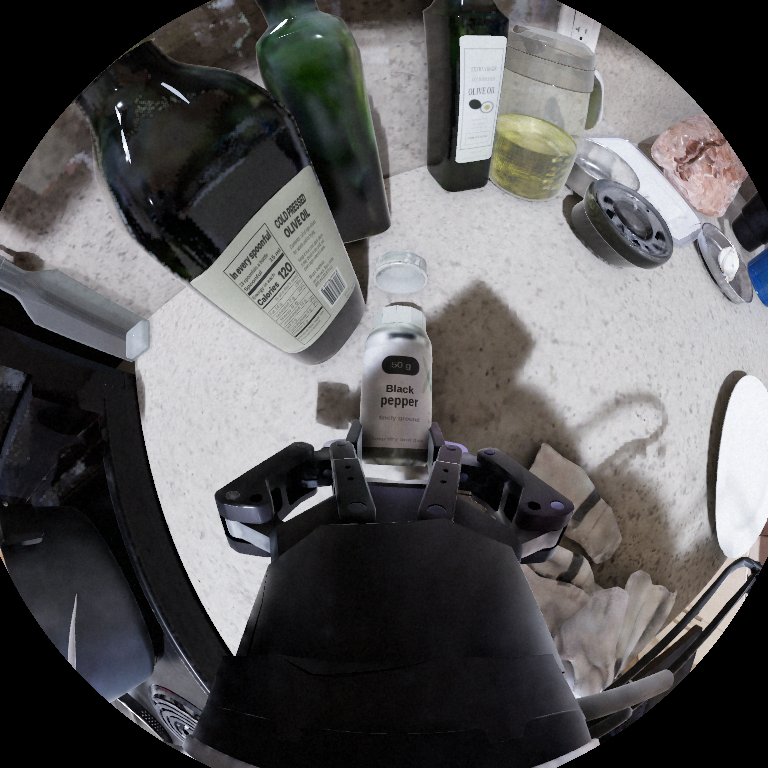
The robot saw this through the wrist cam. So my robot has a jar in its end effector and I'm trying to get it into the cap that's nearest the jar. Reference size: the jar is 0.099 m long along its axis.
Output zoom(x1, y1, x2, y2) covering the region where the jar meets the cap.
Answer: zoom(190, 130, 520, 460)
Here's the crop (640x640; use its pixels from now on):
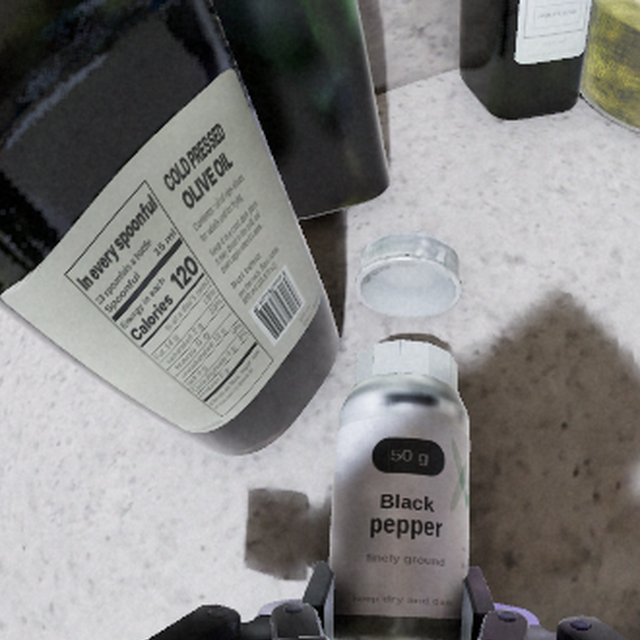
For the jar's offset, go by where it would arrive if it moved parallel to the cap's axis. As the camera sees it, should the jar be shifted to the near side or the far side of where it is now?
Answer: the far side
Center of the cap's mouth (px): (408, 290)
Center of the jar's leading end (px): (405, 365)
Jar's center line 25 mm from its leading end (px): (404, 430)
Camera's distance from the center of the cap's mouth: 22.7 cm
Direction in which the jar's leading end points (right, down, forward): [0.05, -0.96, 0.26]
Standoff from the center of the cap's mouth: 37 mm
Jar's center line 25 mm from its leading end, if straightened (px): (403, 430)
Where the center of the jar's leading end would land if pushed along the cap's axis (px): (408, 283)
